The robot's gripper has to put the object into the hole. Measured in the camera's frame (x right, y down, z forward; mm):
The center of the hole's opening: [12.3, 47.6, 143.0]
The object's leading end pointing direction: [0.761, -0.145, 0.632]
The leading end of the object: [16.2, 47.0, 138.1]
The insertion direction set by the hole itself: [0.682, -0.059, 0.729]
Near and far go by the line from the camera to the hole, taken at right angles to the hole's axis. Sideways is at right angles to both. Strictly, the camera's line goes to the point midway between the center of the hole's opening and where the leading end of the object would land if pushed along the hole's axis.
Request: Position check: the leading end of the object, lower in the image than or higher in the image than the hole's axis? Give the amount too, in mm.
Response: Lower, 3 mm
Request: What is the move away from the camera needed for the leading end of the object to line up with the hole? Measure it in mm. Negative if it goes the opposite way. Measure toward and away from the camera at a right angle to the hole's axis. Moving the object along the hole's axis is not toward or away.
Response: 6
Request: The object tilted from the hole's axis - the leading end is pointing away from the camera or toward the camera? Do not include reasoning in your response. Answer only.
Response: Toward
